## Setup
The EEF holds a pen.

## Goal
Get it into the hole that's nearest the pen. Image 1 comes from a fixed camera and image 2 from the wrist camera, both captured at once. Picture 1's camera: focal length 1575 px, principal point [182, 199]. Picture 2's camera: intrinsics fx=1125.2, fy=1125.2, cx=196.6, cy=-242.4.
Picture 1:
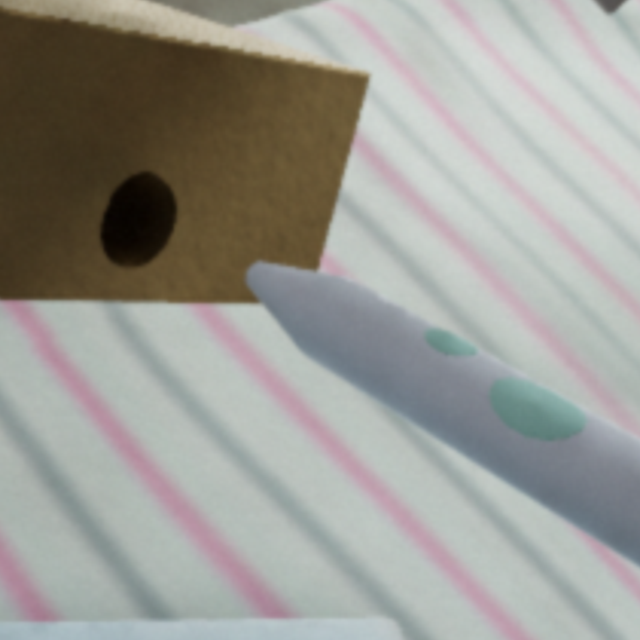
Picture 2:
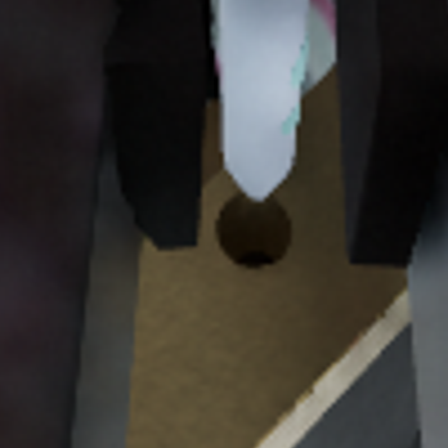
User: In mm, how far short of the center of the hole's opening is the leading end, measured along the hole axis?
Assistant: 20.2 mm

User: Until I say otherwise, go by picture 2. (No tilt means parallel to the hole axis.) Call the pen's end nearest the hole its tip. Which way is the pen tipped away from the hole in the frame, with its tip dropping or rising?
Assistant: dropping

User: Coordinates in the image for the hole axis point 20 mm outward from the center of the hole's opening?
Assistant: [252, 190]

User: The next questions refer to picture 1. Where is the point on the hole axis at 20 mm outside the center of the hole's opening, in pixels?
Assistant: [258, 277]

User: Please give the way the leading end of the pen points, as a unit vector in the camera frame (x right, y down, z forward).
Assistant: [-0.58, -0.33, 0.75]

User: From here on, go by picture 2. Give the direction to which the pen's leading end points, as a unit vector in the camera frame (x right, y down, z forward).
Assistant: [0.02, 0.67, 0.75]

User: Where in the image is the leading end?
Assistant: [256, 188]

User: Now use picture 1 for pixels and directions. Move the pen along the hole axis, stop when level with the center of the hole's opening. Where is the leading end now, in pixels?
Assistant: [136, 217]

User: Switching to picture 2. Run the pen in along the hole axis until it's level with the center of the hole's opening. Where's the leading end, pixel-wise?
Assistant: [258, 228]

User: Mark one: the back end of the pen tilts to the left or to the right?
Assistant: right

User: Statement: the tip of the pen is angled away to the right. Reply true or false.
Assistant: false

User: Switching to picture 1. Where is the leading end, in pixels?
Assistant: [256, 275]

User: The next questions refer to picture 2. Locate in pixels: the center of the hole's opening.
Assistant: [254, 229]

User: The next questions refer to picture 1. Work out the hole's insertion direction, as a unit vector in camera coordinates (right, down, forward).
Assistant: [-0.65, -0.29, 0.71]

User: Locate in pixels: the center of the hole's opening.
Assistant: [139, 220]

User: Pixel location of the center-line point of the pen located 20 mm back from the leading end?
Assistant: [385, 351]

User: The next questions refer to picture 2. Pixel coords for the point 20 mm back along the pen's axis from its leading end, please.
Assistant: [259, 127]

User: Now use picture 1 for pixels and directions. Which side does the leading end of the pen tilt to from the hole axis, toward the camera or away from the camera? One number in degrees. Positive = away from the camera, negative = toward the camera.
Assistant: 3

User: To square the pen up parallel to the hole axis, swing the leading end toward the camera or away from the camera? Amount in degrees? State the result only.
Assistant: toward, 3 deg
